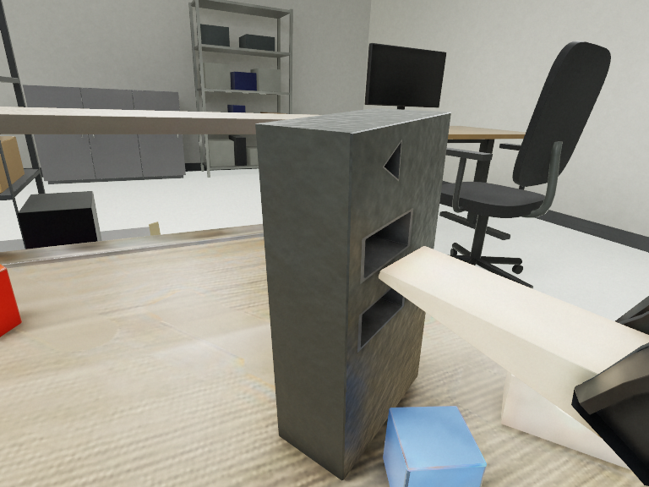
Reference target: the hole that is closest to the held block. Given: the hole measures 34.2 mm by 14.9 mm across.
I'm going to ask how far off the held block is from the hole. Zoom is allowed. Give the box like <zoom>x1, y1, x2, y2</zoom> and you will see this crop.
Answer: <zoom>269, 107, 649, 487</zoom>
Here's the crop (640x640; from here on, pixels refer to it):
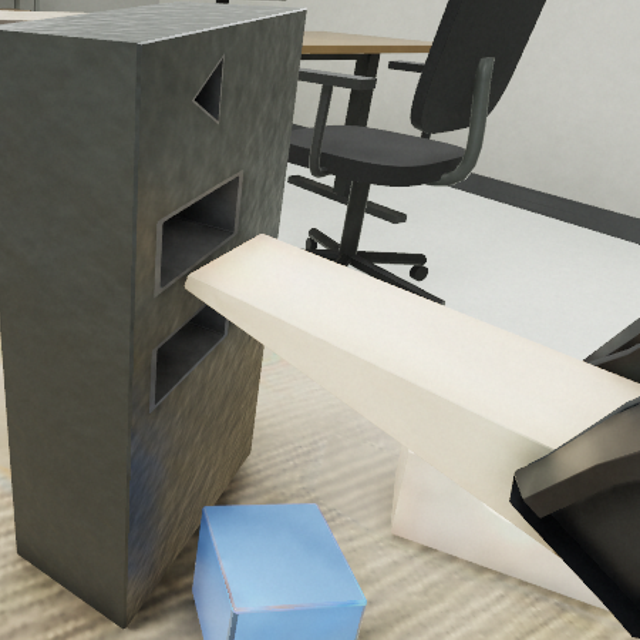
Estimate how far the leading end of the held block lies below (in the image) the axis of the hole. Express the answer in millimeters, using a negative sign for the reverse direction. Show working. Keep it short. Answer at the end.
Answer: Leading end at (223, 257), hole at (202, 228)
Gap along the axis ≈ 5.1 mm
Pushed straight in, it lands at (202, 251)
Its miss has a component of 22.5 px down in the image
Scale that way ≈ 4.57 px/mm
Offset = 22.5 / 4.57 = 4.9 mm
Answer: 4.9
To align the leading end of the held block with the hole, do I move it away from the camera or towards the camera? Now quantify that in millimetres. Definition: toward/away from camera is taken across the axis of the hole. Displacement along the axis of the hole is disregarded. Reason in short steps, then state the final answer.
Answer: Leading end at (223, 257), hole at (202, 228)
Gap along the axis ≈ 5.1 mm
Pushed straight in, it lands at (202, 251)
Its miss has a component of 6.3 px away from the camera
Scale that way ≈ 1.85 px/mm
Offset = 6.3 / 1.85 = 3.4 mm
Answer: towards, 3.4 mm
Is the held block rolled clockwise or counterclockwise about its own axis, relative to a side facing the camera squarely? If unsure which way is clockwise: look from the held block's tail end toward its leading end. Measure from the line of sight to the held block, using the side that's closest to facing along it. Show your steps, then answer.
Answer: Across its leading end, its midline runs from (221, 265) to (225, 250)
Square to the camera, that would run from (219, 265) to (227, 249)
So it's rolled about 32° counterclockwise
Answer: counterclockwise
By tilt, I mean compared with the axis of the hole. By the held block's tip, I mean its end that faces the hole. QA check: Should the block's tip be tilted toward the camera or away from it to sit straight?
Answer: The tip should be tilted 3° toward the camera.
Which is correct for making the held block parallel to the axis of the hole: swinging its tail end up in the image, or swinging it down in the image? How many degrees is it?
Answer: up, 11 degrees
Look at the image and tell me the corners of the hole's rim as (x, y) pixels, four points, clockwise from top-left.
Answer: (162, 222), (239, 174), (233, 233), (159, 289)
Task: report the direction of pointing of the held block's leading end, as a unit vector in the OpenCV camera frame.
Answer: [-0.71, -0.41, 0.57]
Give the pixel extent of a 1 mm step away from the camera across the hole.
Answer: 1.9
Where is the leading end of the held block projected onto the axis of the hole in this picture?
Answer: (223, 234)
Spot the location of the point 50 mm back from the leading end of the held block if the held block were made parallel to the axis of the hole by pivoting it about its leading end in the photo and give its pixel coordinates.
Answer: (485, 334)
